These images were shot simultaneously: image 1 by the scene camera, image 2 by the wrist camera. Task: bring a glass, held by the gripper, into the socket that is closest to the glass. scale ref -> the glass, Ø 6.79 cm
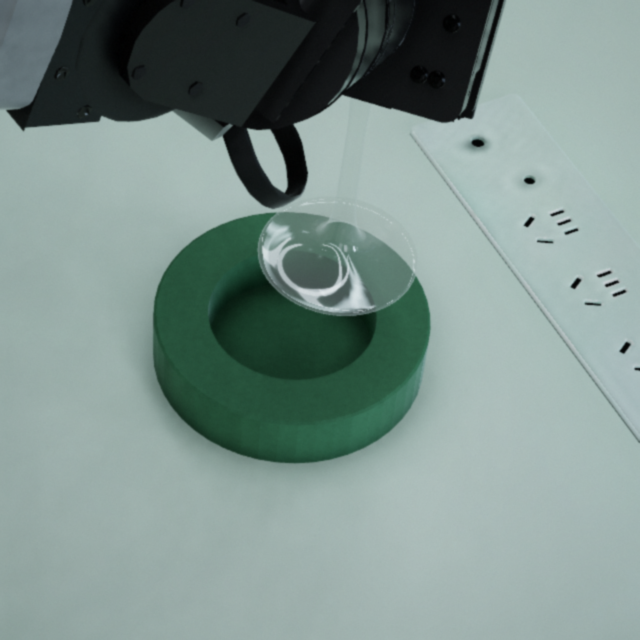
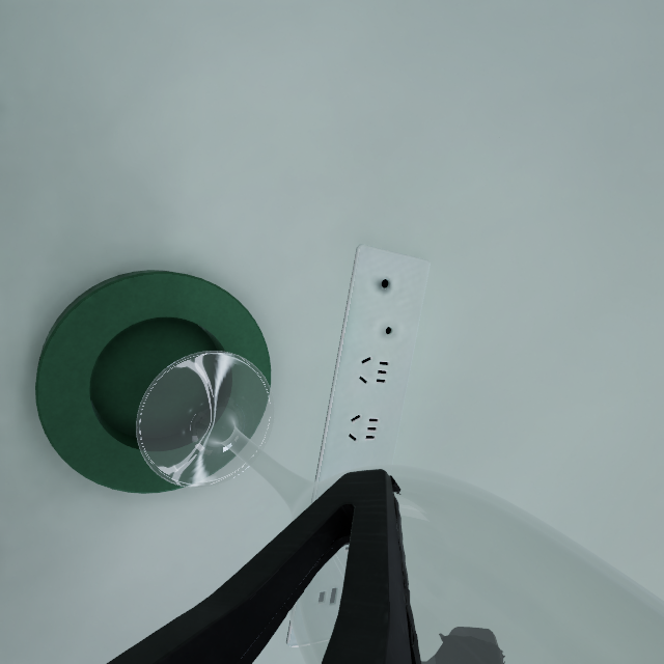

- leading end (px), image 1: (337, 257)
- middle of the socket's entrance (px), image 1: (292, 313)
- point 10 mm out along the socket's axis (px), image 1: (294, 298)
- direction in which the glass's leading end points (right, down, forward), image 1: [-0.10, 0.67, 0.73]
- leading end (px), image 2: (208, 419)
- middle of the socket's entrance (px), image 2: (165, 385)
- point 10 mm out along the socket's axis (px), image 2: (168, 389)
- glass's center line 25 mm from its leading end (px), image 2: (225, 433)
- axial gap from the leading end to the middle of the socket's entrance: 37 mm
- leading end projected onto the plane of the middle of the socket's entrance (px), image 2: (191, 399)
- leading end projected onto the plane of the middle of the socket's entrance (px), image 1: (331, 313)
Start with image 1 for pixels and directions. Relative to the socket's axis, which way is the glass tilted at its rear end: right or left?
right
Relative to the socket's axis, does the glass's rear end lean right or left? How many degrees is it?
2 deg right
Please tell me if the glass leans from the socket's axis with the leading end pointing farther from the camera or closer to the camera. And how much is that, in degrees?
3 deg closer
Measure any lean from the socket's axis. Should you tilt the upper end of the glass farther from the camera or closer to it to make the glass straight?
closer
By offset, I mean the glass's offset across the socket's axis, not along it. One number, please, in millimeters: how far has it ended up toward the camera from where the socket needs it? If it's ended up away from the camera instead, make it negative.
-2 mm
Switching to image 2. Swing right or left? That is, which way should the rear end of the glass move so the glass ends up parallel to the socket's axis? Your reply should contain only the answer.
left
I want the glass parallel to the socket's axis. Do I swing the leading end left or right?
right
